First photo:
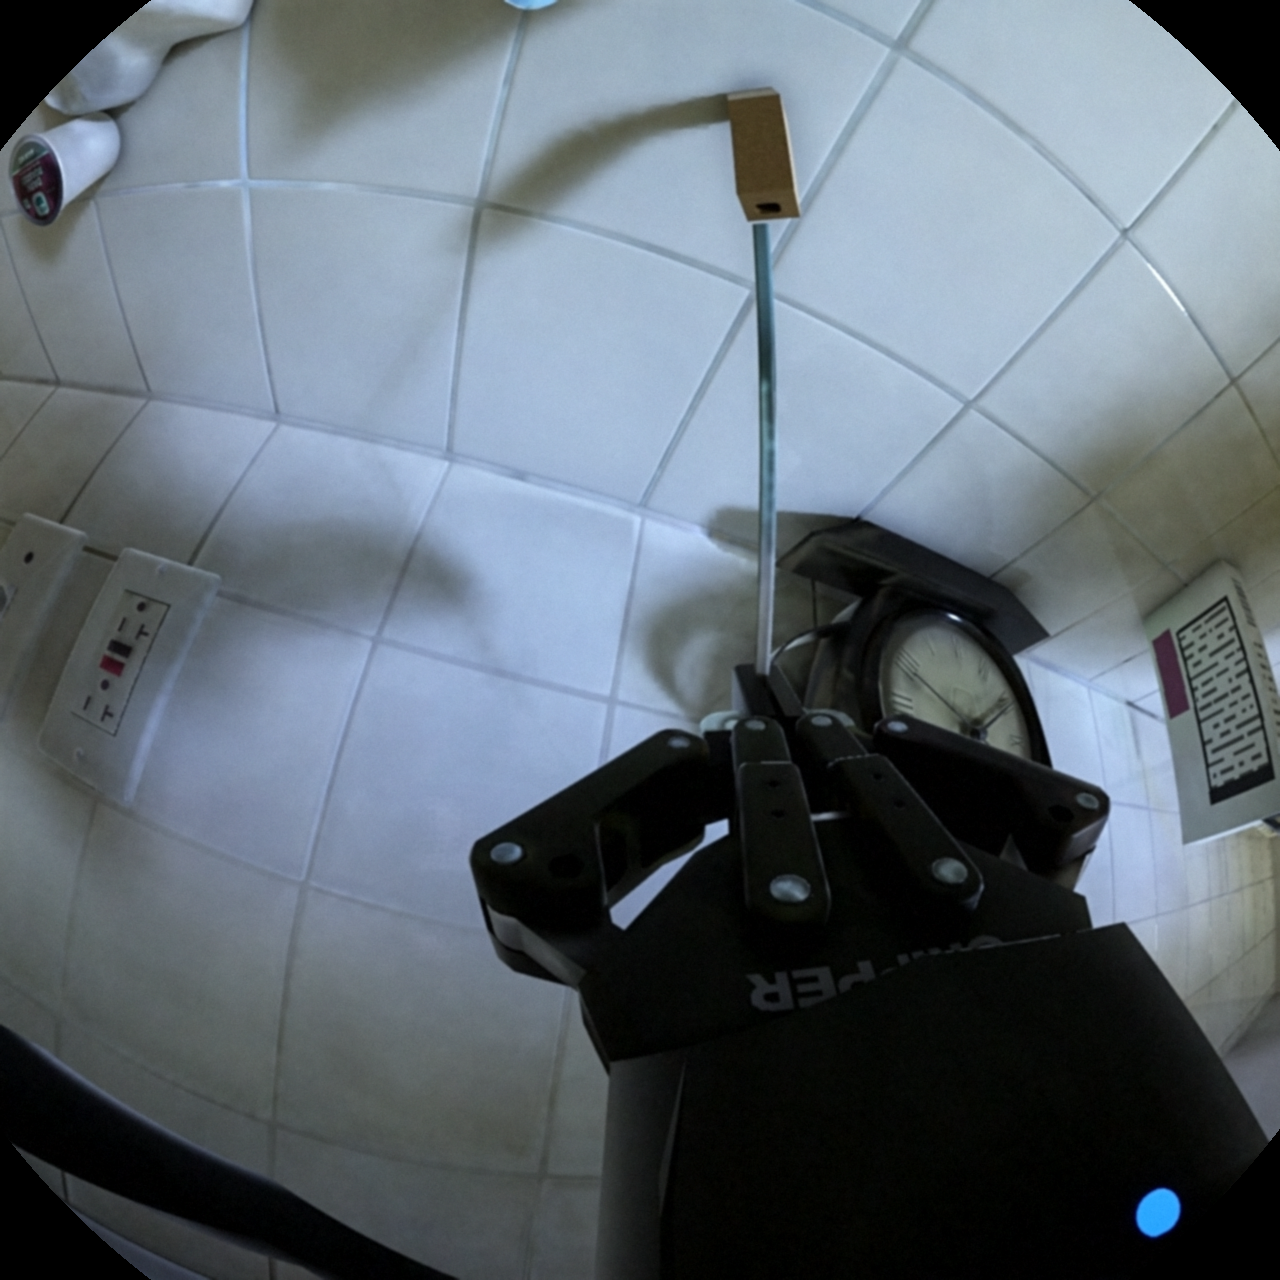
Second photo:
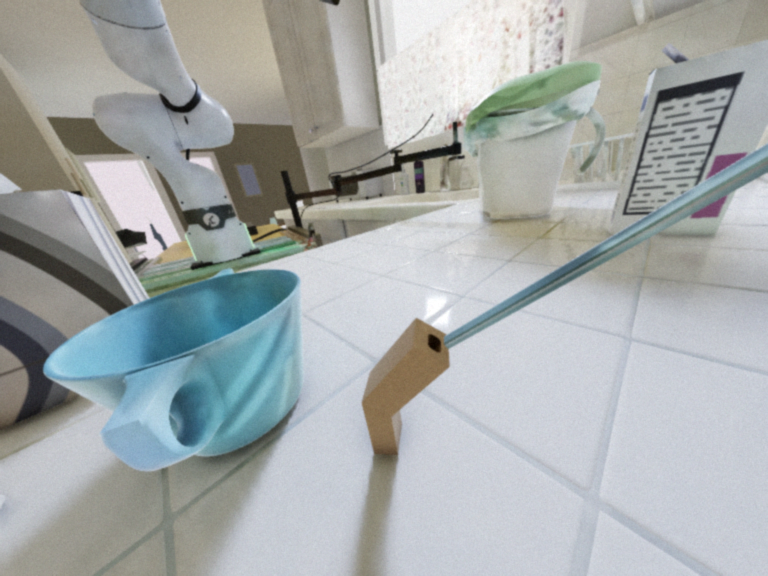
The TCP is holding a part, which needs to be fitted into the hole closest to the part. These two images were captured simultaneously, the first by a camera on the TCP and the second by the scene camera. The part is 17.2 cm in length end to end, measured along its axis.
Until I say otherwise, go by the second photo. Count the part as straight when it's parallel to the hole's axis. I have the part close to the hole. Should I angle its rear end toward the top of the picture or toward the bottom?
Top

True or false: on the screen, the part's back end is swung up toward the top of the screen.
False

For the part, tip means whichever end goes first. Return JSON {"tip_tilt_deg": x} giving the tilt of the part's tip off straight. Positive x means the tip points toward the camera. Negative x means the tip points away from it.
{"tip_tilt_deg": 4}

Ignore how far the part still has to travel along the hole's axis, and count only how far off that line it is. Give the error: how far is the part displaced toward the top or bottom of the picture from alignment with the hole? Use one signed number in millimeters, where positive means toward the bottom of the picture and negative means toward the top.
+2.5 mm

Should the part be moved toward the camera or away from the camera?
away from the camera

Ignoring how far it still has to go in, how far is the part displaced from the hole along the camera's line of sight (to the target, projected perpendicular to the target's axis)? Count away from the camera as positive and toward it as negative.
-1.3 mm
